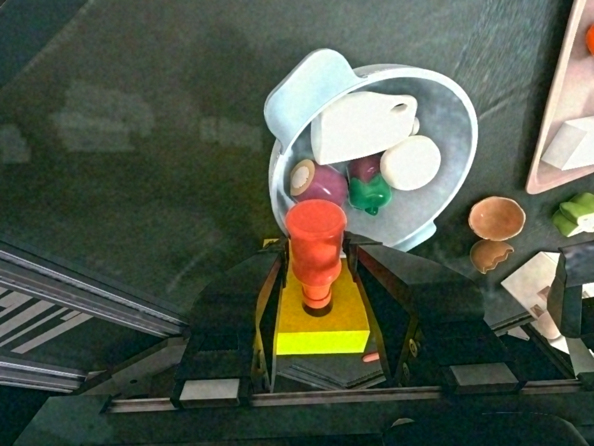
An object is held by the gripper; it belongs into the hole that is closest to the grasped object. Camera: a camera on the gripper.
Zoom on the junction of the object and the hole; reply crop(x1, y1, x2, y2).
crop(260, 220, 390, 350)
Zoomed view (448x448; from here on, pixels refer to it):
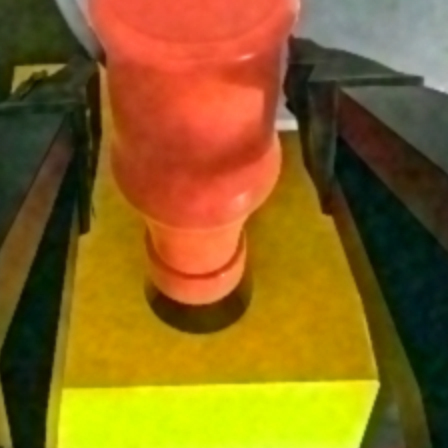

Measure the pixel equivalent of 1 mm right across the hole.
4.8

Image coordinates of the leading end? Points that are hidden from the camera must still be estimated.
(195, 262)

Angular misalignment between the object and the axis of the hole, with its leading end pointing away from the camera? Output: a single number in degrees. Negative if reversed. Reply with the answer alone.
-1

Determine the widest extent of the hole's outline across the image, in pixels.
111

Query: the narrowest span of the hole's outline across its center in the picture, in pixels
100

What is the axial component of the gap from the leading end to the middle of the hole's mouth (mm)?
4.3

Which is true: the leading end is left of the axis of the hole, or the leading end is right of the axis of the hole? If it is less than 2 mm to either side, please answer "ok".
ok

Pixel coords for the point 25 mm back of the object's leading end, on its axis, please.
(194, 189)

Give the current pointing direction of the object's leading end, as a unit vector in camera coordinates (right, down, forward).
[0.06, 0.75, 0.66]

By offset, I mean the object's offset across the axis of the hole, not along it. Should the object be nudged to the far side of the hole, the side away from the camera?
No

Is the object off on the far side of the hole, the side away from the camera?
Yes

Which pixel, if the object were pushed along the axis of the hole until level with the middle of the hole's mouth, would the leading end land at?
(195, 273)

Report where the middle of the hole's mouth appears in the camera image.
(197, 281)

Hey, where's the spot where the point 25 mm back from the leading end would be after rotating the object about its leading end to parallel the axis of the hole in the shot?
(195, 191)

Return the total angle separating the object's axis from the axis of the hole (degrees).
1
